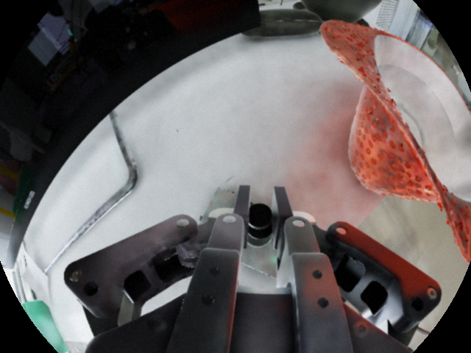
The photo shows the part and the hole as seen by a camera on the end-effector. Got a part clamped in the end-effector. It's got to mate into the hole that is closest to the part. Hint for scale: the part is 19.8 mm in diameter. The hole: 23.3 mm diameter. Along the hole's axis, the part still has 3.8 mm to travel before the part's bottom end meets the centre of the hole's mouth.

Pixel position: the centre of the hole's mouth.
(257,232)

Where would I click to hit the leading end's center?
(260,226)

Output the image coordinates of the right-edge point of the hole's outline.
(273,231)

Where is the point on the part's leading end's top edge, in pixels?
(260,213)

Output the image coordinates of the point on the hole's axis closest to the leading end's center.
(257,232)

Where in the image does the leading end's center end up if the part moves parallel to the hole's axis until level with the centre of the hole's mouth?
(260,226)

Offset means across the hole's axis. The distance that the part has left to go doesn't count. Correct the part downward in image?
Yes

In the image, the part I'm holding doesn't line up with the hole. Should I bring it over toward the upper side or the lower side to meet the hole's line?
lower

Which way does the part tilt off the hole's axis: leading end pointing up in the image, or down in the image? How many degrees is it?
down, 19 degrees

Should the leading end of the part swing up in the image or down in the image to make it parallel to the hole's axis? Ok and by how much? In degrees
up, 19 degrees

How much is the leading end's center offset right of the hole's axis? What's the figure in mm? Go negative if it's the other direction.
2.0

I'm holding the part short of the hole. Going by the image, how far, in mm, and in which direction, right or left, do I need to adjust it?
2.0 mm, left
